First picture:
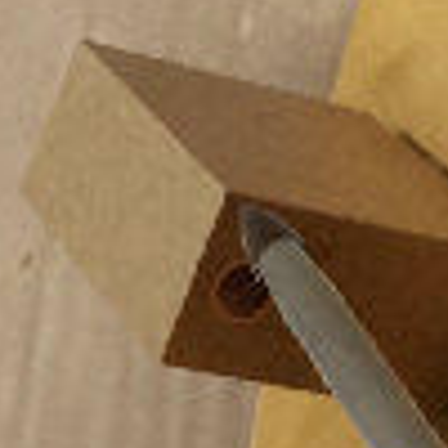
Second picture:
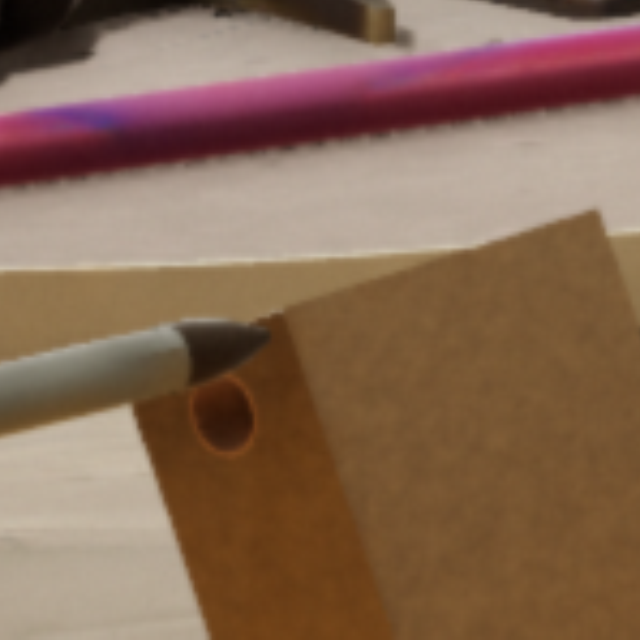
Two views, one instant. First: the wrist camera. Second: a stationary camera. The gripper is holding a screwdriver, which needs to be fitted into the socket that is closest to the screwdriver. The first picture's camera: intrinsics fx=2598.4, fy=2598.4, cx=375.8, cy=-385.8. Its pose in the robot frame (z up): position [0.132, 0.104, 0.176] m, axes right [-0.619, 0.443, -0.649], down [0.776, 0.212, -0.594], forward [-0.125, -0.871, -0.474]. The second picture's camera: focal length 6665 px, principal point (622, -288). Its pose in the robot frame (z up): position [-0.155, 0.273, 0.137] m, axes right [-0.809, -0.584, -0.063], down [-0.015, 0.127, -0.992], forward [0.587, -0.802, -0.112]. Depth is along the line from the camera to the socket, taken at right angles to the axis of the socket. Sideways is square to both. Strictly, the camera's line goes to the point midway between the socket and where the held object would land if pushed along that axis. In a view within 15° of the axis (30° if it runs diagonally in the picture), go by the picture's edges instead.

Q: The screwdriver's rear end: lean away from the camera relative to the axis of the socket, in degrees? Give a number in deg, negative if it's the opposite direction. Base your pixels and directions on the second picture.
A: 5.0

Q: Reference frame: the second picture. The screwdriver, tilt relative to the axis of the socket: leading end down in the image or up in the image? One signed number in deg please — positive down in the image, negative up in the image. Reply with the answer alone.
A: 2.9

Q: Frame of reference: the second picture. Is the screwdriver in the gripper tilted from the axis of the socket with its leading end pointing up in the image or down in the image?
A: down

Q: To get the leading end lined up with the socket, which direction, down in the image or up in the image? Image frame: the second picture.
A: down

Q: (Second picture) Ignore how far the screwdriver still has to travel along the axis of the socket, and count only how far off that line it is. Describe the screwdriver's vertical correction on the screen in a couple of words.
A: Move it down

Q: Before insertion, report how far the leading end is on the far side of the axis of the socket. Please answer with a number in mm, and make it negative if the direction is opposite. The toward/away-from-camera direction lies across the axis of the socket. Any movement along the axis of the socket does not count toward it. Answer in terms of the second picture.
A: -8.1

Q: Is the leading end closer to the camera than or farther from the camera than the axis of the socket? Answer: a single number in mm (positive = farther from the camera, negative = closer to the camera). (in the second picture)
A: -8.1
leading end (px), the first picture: (247, 209)
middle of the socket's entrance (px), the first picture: (244, 290)
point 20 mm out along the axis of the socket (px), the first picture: (337, 392)
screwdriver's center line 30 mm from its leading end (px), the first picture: (365, 386)
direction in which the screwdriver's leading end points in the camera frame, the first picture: [-0.36, -0.28, 0.89]
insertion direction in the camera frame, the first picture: [-0.44, -0.21, 0.87]
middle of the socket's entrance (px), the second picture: (223, 414)
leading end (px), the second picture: (264, 335)
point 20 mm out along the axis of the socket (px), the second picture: (47, 473)
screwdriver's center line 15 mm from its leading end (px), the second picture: (117, 372)
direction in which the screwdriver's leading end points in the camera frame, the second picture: [0.66, -0.10, 0.74]
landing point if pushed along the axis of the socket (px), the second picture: (283, 329)
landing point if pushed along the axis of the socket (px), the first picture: (237, 200)

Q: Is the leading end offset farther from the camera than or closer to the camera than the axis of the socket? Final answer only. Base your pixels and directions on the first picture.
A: closer

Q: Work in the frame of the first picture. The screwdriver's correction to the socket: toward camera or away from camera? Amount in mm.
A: Away from camera, 7.8 mm.
